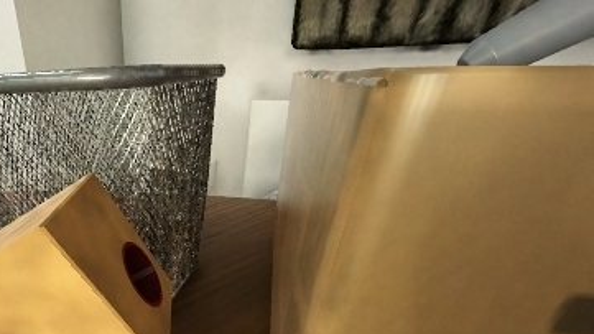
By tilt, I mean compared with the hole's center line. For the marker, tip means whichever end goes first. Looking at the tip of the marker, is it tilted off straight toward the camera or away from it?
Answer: Away

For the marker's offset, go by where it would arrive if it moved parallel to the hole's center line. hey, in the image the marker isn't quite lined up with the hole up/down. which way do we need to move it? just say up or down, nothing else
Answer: down

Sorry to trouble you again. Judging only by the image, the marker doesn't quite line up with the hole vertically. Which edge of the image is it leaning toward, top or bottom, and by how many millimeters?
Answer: Top, 7.3 mm

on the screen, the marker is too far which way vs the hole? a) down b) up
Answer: b
